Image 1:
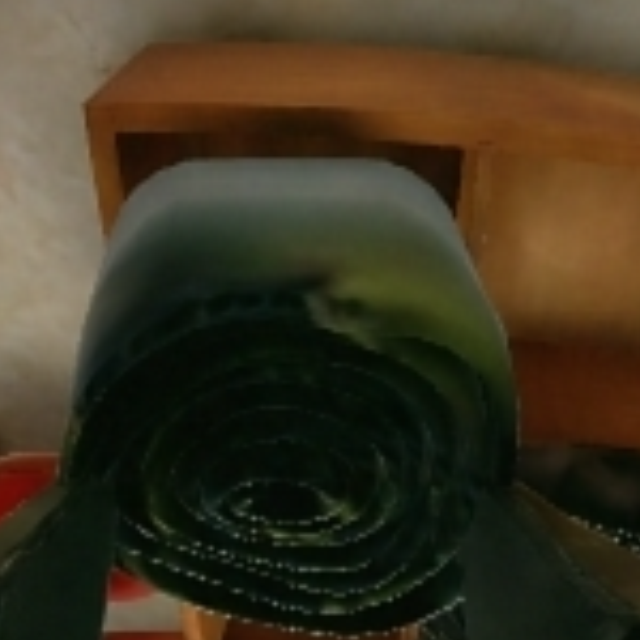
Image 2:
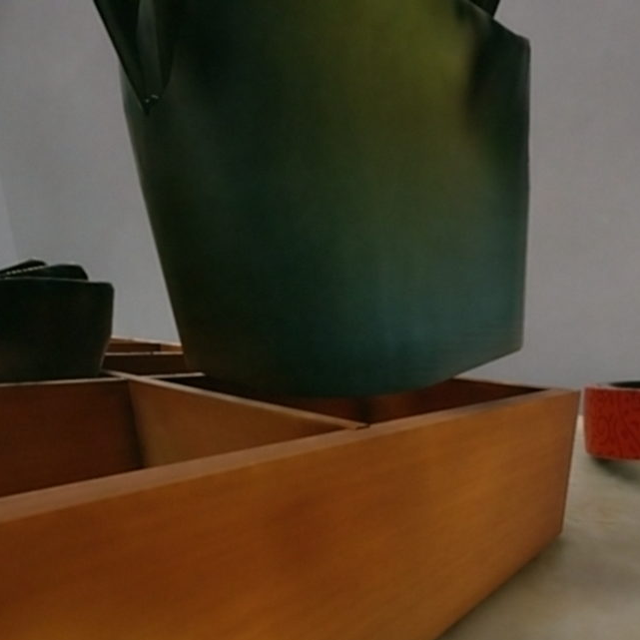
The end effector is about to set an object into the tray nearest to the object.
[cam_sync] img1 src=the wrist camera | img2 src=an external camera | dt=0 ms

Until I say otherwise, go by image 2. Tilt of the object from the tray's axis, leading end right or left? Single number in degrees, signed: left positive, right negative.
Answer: -5.2
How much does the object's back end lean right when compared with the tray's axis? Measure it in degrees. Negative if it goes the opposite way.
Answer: -5.2
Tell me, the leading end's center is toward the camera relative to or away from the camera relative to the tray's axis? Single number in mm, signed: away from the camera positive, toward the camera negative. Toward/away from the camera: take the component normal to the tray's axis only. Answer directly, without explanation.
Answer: 0.8
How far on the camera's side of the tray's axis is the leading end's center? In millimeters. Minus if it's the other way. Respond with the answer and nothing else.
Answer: -0.8
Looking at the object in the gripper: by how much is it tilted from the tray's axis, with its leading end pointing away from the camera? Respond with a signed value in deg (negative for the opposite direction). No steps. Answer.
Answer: 7.6
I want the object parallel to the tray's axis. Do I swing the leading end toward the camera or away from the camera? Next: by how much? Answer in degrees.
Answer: Toward, 7.6°
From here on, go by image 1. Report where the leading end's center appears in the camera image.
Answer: (284, 312)
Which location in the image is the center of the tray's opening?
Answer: (294, 290)
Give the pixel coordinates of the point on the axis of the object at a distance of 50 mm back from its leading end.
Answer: (282, 462)
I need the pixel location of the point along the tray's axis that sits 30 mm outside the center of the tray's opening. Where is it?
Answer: (271, 368)
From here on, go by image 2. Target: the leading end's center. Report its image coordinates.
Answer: (362, 352)
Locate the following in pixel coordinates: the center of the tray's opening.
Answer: (361, 384)
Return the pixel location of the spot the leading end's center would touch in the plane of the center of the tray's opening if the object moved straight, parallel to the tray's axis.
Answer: (362, 384)
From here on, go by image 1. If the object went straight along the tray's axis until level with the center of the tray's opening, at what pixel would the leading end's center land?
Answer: (290, 291)
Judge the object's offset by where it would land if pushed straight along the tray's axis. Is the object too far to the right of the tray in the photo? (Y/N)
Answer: N
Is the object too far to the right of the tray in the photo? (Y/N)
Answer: N
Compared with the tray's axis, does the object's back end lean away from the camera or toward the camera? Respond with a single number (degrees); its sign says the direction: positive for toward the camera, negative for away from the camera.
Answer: 3.9
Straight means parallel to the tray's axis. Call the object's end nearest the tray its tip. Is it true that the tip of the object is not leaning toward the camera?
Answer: Yes
